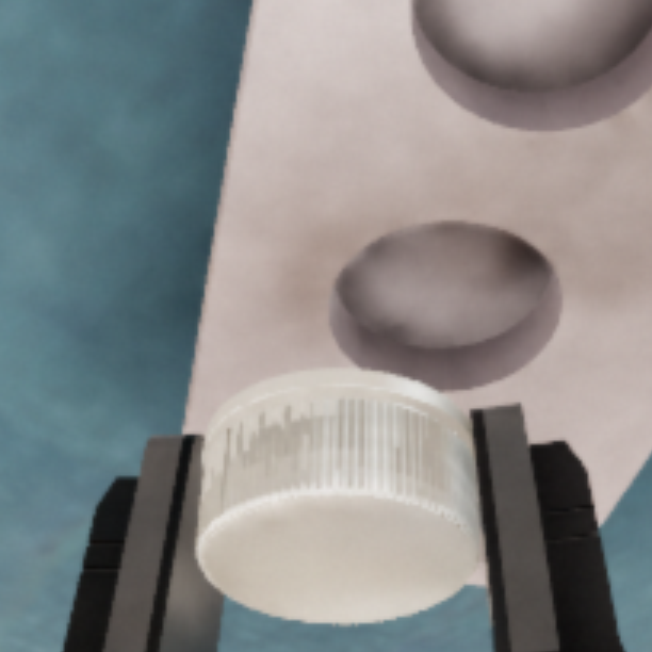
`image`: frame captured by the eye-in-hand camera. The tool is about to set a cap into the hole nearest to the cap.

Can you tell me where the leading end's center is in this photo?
[340, 453]
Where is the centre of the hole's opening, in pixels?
[445, 313]
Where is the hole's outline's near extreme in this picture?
[448, 220]
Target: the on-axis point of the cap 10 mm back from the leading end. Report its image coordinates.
[338, 516]
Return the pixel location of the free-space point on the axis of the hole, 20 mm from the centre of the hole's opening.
[450, 408]
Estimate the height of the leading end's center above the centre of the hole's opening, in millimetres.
30
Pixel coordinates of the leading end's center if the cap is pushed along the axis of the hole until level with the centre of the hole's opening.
[348, 302]
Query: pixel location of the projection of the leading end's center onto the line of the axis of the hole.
[453, 465]
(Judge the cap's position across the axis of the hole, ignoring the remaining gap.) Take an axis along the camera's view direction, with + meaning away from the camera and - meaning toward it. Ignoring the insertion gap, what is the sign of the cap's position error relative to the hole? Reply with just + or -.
-
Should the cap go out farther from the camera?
Yes
